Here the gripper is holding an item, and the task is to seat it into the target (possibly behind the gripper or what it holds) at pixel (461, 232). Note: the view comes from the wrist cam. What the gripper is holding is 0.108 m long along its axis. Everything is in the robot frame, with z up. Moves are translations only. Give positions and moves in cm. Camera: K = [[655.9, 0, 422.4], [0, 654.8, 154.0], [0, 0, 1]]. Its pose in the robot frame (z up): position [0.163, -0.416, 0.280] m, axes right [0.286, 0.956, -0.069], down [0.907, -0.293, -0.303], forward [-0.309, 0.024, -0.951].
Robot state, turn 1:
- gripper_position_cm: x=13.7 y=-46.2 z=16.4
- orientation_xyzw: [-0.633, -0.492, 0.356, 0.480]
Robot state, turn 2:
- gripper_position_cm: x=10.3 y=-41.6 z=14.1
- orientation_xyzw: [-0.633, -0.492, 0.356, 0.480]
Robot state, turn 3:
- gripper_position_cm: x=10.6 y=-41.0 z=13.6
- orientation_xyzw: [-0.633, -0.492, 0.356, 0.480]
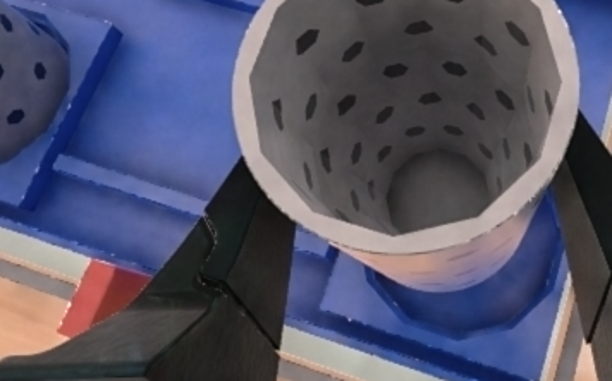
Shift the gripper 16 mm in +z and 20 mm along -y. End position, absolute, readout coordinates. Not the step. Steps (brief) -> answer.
Now at x=10.6 y=-41.0 z=13.6
Move by x=0.0 y=-2.0 z=1.6
x: 10.6 + 0.0 = 10.6
y: -41.0 - 2.0 = -43.0
z: 13.6 + 1.6 = 15.2
Final answer: x=10.6 y=-43.0 z=15.2
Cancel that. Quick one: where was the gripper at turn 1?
x=13.7 y=-46.2 z=16.4
